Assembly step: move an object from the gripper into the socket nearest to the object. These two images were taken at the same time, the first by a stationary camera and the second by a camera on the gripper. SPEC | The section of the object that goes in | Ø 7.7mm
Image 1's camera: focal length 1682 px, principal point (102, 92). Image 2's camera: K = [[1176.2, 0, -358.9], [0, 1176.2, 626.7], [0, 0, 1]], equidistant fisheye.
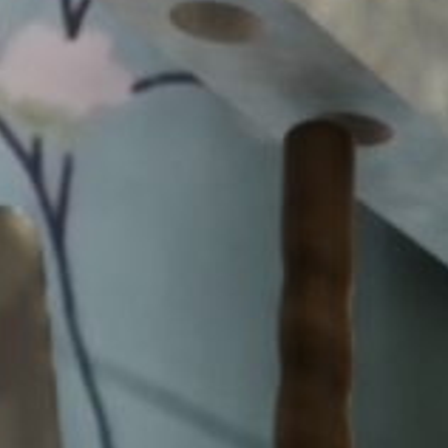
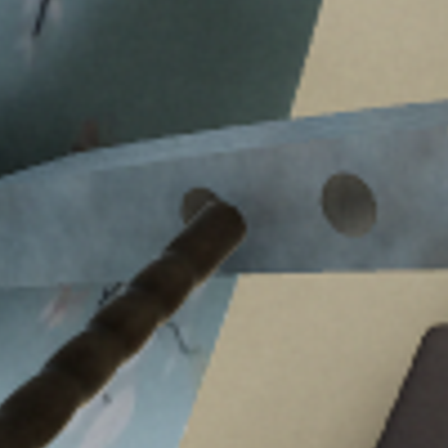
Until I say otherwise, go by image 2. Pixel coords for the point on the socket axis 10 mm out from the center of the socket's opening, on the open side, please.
(167, 231)
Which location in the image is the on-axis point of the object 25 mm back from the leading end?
(154, 294)
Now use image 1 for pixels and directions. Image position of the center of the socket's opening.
(350, 129)
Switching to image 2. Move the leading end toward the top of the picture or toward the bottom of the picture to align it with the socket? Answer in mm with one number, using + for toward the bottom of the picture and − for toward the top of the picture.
-2
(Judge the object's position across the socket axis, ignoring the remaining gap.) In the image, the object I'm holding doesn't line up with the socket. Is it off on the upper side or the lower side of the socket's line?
lower
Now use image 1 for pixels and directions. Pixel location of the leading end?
(319, 135)
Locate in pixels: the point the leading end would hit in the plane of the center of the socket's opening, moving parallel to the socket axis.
(323, 104)
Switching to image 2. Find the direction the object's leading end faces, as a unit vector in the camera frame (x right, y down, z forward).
[0.71, -0.62, 0.34]
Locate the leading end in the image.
(226, 221)
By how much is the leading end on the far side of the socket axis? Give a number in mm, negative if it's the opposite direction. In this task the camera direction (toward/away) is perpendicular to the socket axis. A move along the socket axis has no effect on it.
-7
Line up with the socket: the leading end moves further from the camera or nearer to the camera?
Further
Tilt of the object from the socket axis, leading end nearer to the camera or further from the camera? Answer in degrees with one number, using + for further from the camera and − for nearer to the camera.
5
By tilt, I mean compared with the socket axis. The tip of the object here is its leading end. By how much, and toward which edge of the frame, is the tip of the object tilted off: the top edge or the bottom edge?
13° toward the top edge
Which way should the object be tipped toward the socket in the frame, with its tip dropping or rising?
dropping
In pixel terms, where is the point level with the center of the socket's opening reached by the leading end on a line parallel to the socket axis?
(239, 216)
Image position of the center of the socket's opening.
(204, 216)
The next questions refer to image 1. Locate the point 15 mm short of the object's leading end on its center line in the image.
(316, 258)
